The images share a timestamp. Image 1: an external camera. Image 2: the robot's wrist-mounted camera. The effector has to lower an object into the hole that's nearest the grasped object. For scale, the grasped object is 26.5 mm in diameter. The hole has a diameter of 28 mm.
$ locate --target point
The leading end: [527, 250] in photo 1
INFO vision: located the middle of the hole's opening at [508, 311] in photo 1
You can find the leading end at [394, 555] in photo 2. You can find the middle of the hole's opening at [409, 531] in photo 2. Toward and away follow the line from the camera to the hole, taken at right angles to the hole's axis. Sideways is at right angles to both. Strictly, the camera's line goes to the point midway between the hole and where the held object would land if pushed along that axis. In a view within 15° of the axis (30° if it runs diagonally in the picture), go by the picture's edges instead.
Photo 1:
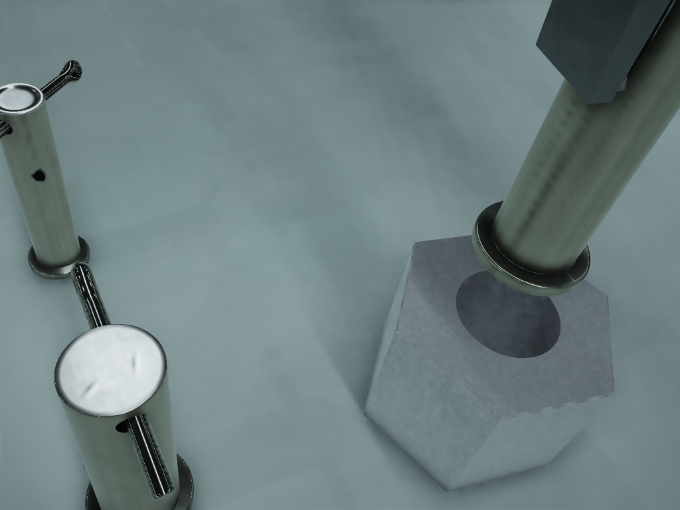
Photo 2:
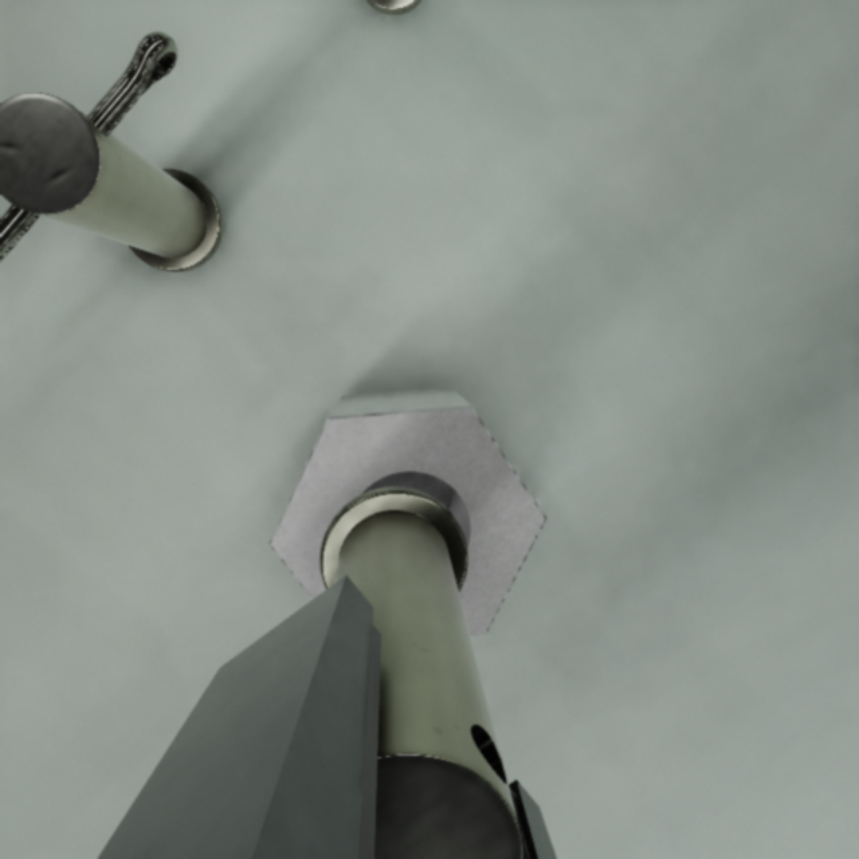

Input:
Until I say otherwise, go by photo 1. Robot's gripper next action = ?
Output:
Move the object 0.0032 m to the right and 0.0047 m away from the viewer. Then slide it straight in.
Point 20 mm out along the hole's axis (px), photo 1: [537, 262]
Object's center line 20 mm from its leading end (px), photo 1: [565, 186]
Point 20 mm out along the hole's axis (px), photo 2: [413, 565]
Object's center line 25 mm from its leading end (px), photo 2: [395, 621]
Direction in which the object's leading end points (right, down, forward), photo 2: [-0.06, -0.17, 0.98]
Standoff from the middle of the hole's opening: 0.0261 m
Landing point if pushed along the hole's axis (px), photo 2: [393, 513]
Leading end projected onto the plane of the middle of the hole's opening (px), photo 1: [490, 317]
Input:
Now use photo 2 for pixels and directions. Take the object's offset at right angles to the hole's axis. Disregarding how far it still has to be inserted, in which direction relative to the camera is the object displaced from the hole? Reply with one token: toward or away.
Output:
toward
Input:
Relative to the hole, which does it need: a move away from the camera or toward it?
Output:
away
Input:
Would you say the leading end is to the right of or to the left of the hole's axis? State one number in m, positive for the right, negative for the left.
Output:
-0.0034
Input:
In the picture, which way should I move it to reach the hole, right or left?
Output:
right
